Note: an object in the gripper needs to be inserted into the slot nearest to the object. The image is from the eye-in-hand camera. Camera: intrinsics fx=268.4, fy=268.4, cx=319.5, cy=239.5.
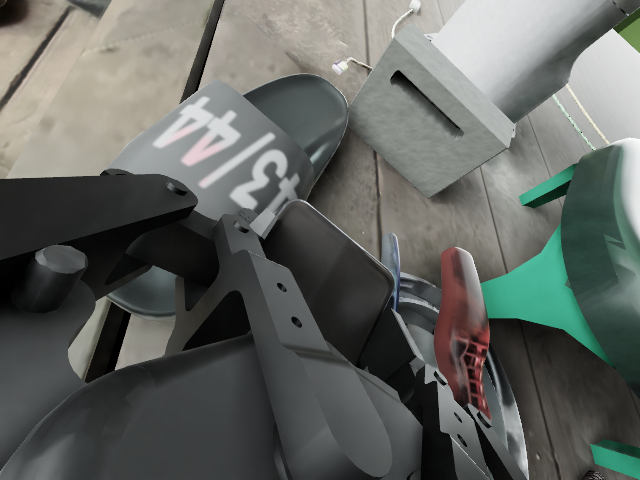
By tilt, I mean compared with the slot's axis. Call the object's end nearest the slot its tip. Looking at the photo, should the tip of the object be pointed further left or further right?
It should be pointed further left.

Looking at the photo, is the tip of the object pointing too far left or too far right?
It's pointing too far right.

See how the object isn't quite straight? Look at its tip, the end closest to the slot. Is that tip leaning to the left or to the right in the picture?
Right

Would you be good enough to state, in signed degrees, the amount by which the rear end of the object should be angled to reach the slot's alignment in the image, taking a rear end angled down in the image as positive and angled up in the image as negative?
-10°

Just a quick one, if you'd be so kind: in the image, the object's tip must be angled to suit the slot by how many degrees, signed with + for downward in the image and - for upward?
+10°

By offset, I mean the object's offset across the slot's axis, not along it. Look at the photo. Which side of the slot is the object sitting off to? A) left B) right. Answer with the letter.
B

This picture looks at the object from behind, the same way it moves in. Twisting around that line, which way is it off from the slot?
Clockwise.
